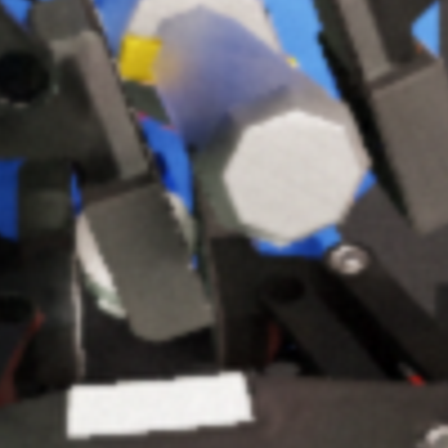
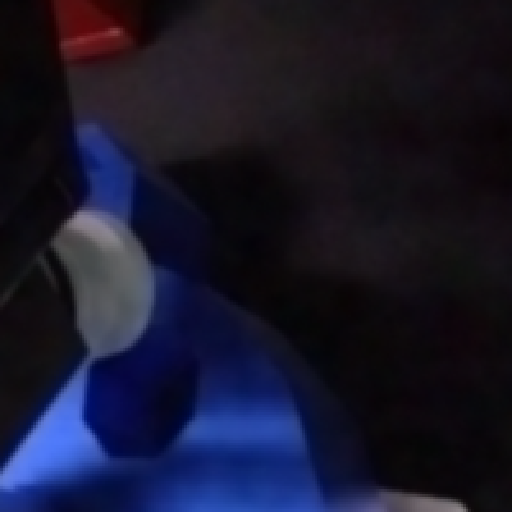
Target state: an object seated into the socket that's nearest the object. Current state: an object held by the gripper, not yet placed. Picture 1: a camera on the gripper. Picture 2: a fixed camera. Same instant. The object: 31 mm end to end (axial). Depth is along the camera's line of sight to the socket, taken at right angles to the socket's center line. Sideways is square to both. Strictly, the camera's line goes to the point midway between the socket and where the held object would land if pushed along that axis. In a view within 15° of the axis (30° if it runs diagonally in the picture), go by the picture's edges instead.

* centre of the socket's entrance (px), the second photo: (138, 391)
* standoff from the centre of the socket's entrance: 13.0 mm

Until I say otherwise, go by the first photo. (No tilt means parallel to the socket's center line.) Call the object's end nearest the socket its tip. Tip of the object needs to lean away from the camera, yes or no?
No

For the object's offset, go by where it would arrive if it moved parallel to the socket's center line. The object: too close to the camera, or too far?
Too far

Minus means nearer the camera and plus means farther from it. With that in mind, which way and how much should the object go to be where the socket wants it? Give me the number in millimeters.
-11.6 mm
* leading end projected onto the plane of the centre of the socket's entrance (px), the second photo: (159, 310)
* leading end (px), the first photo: (136, 269)
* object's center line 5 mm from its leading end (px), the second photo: (78, 288)
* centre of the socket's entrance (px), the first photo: (120, 190)
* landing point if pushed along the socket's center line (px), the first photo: (132, 249)
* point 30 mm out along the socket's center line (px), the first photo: (129, 233)
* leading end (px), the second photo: (104, 281)
